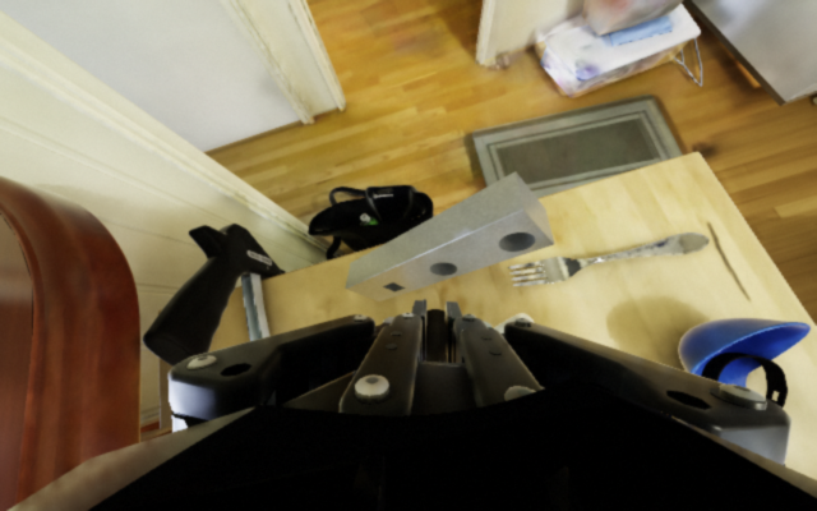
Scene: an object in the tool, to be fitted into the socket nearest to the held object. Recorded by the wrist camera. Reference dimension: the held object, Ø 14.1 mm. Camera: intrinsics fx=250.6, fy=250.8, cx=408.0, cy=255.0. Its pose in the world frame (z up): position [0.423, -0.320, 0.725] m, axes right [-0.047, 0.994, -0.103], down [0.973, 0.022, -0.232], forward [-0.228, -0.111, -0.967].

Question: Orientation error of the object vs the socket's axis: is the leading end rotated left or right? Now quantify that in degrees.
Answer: Left, 1°
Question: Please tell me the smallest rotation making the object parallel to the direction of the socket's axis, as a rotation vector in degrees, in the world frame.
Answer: [0, 12, 0]
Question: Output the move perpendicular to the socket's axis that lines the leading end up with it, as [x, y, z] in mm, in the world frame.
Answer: [0.8, 4.3, -2.5]
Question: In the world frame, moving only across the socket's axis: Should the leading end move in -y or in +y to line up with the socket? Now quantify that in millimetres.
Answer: +y, 4.3 mm
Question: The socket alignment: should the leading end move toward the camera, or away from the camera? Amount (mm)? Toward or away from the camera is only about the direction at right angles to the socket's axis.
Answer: Away, 2.7 mm
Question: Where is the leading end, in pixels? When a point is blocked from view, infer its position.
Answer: [435, 313]
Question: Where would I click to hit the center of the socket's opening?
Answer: [443, 269]
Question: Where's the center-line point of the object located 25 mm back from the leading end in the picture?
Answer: [435, 355]
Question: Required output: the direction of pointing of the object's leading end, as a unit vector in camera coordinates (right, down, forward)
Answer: [0.08, -0.73, 0.68]
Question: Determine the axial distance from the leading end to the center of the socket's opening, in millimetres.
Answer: 31.6 mm
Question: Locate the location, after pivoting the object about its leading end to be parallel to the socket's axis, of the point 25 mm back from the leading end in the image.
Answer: [435, 358]
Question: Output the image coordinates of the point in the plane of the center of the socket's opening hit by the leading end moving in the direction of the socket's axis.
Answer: [436, 267]
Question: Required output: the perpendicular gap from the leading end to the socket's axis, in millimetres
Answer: 5.0 mm
